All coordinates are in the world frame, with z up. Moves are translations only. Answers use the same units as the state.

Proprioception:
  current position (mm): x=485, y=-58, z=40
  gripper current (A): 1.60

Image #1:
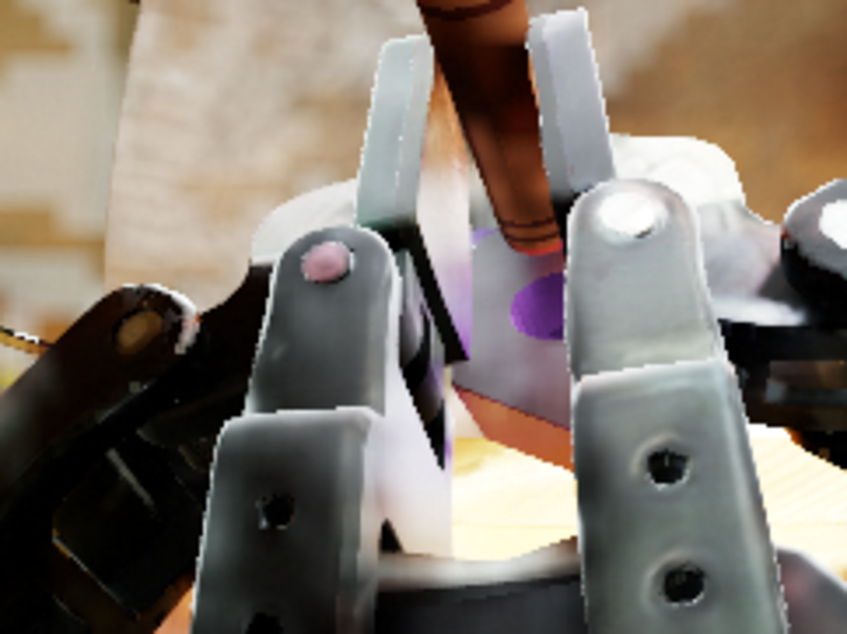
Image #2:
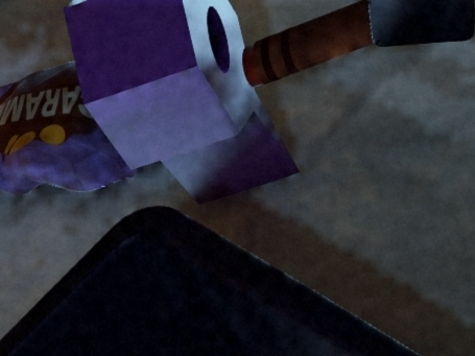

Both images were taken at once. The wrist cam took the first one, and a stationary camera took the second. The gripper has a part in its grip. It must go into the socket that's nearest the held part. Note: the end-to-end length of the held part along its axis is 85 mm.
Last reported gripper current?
1.60 A
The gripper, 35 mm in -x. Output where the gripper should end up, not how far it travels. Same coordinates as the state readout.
x=450, y=-58, z=40
